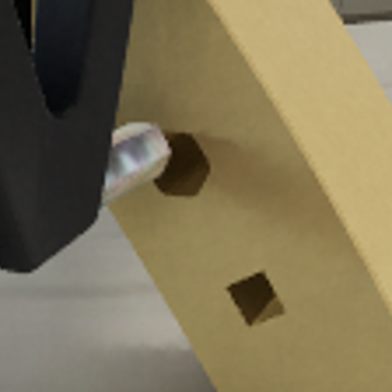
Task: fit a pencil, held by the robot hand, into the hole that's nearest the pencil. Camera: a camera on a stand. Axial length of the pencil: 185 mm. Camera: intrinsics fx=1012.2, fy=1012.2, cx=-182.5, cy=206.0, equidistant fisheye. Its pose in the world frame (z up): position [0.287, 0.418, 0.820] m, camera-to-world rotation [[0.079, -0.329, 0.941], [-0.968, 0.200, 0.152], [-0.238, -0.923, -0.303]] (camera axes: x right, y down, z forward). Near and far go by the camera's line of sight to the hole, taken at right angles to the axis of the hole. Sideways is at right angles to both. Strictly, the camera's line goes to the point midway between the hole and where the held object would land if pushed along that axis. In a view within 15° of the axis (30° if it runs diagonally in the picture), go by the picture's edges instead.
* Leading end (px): (147, 149)
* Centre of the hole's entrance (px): (176, 164)
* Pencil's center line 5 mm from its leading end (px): (127, 158)
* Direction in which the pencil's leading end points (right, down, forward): [0.73, -0.27, 0.63]
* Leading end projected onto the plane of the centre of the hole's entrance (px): (157, 141)
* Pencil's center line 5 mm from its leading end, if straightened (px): (128, 162)

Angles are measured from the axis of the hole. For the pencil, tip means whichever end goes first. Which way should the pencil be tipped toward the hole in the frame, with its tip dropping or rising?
rising

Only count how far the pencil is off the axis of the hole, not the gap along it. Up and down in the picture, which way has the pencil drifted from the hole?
Up

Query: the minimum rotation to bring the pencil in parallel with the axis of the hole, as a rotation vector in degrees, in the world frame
[-5, -5, 0]

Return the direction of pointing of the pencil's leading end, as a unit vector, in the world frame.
[0.74, -0.66, -0.12]
